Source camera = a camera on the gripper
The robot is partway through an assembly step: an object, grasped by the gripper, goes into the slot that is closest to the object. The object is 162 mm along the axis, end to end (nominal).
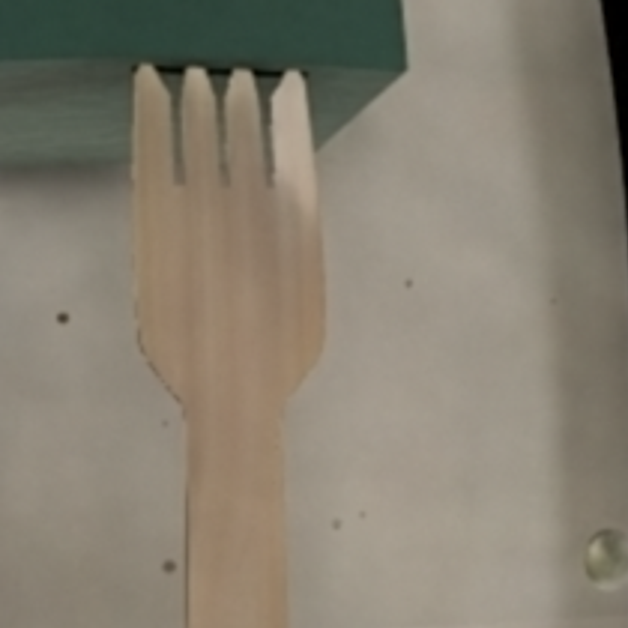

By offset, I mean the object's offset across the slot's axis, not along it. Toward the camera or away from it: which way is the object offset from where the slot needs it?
Toward
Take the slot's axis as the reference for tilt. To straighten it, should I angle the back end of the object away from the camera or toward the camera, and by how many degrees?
Away from the camera, 2.8 degrees
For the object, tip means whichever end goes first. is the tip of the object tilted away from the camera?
yes
